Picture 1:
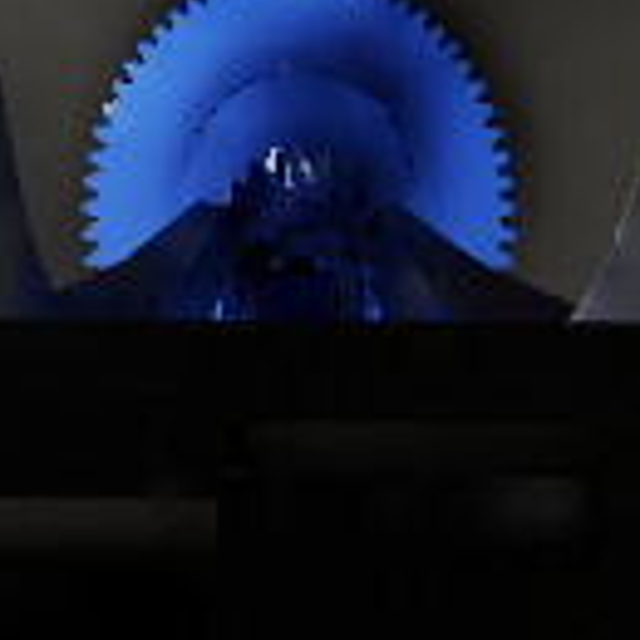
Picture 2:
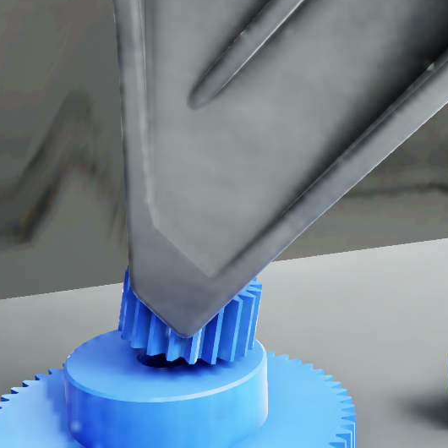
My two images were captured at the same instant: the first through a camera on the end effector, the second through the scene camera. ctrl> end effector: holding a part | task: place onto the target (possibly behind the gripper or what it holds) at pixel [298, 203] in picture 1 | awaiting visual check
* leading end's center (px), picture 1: (296, 239)
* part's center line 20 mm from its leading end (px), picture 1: (297, 300)
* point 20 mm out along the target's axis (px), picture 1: (298, 223)
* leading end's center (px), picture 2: (186, 335)
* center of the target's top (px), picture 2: (165, 356)
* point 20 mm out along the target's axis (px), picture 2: (160, 240)
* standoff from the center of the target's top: 3.9 mm
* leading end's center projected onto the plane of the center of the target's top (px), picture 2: (187, 357)
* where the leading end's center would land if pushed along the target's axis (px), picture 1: (296, 235)

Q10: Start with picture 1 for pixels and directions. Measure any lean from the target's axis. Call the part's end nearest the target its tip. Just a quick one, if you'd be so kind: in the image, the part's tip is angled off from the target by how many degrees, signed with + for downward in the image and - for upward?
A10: -10°

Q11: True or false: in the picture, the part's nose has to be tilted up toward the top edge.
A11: False

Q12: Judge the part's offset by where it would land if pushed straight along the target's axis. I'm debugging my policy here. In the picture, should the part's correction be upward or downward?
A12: Upward

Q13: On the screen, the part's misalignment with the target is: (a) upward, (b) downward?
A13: (b) downward

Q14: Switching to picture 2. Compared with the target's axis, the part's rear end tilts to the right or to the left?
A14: right

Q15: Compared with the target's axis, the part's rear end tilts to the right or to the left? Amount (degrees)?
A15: right, 10 degrees
